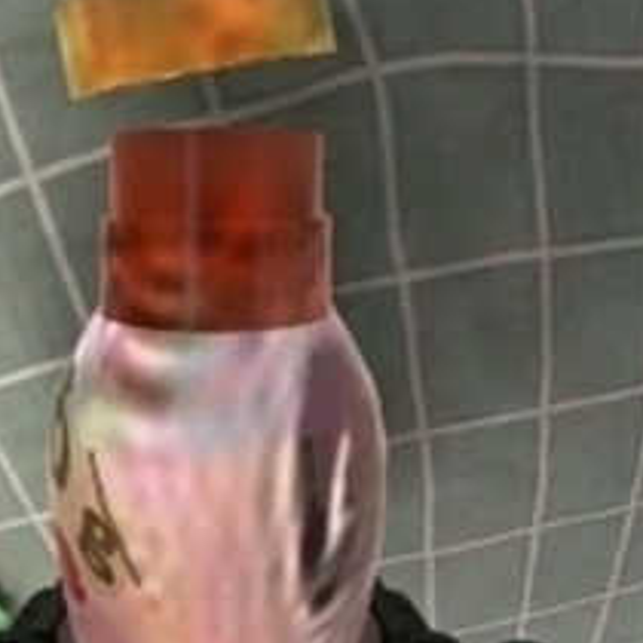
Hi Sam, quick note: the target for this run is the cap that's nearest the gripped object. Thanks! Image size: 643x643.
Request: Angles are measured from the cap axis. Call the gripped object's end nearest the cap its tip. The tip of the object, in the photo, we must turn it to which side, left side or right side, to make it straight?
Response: left

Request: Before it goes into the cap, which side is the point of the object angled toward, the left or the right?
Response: It's angled toward the right.

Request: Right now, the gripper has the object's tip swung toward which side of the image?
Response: Right

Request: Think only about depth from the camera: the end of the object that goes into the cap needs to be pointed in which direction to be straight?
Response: Toward the camera

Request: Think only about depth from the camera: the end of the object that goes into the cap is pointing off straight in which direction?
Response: Away from the camera
